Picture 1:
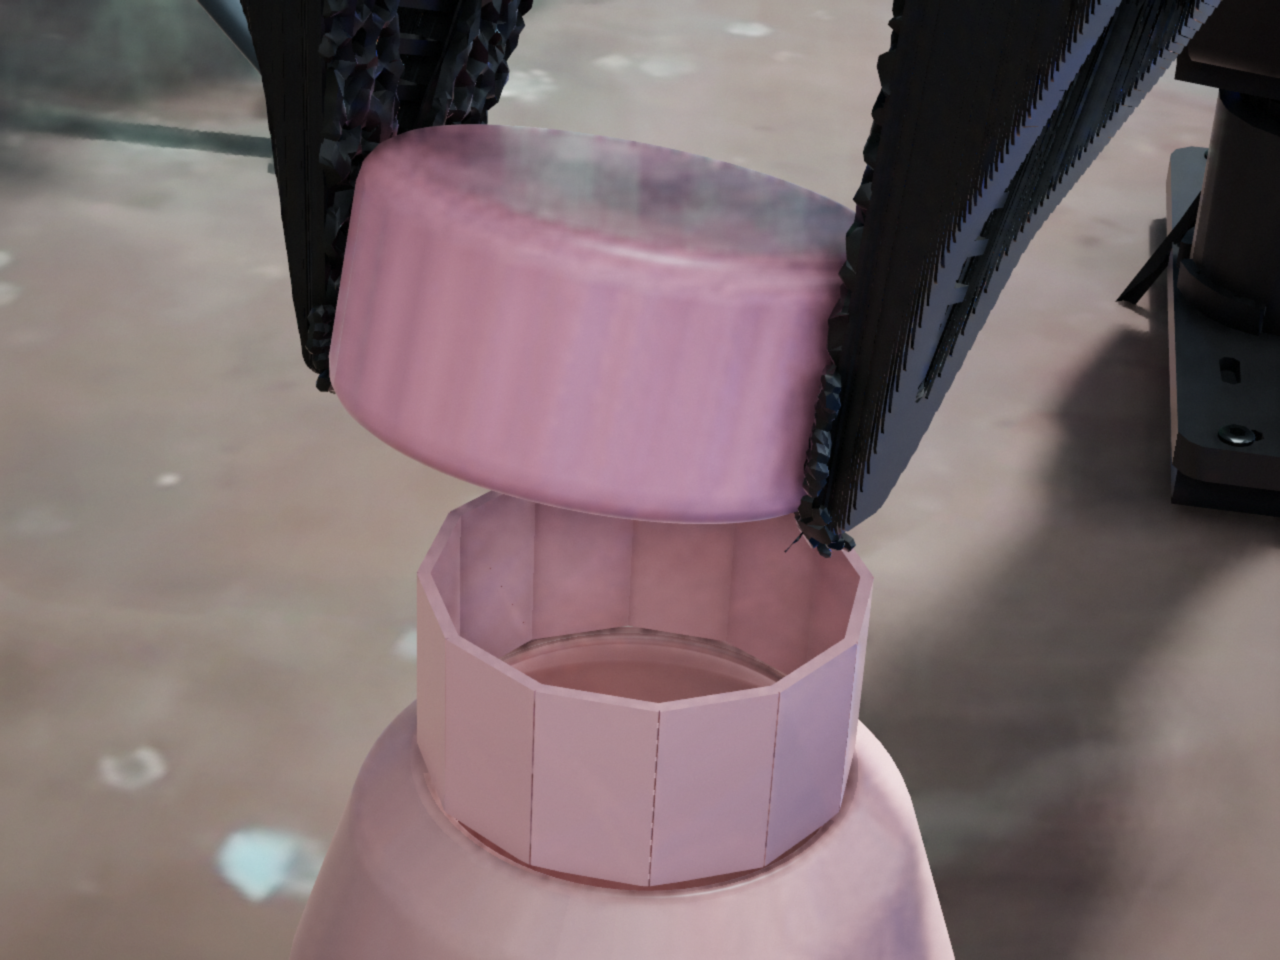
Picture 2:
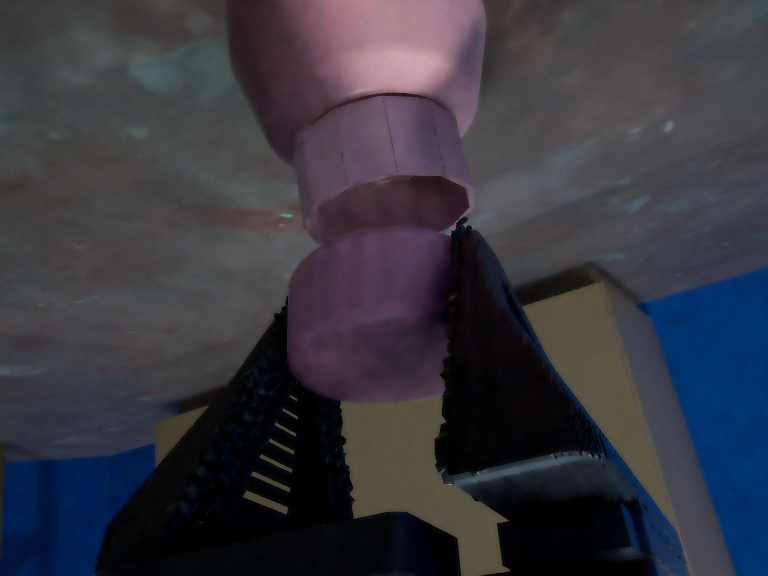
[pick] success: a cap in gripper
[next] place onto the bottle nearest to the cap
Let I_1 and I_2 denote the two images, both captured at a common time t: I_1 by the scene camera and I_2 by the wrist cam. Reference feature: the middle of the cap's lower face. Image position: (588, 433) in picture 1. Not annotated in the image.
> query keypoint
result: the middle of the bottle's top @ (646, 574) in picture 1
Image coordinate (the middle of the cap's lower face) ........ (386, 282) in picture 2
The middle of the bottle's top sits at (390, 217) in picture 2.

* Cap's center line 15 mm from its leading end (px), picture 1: (615, 292)
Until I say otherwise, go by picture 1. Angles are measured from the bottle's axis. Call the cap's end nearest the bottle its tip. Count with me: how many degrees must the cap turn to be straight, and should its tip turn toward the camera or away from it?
13 degrees, away from the camera.
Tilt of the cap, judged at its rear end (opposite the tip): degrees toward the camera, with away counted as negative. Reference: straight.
-13°
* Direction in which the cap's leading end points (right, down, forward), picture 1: [-0.19, 0.93, 0.31]
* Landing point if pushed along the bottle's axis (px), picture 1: (583, 573)
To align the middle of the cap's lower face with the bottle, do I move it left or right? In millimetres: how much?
7 mm right
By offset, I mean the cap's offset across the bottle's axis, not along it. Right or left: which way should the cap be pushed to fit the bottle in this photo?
It should be pushed to the right.
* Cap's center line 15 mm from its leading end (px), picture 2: (391, 330)
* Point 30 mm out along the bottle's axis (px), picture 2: (409, 320)
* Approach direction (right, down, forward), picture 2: [-0.17, -0.93, 0.31]
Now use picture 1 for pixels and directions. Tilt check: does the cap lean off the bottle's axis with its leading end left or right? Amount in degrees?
8° left
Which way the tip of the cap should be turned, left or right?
It should be turned to the right.
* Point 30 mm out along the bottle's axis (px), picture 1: (660, 320)
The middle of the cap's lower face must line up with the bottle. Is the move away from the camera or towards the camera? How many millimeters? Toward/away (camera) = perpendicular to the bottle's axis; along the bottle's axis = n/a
0 mm
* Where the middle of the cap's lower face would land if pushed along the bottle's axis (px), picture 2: (376, 227)
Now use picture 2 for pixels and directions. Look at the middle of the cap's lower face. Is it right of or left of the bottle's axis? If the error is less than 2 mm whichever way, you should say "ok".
Left
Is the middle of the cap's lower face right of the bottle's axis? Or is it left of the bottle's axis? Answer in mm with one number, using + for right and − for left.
-4
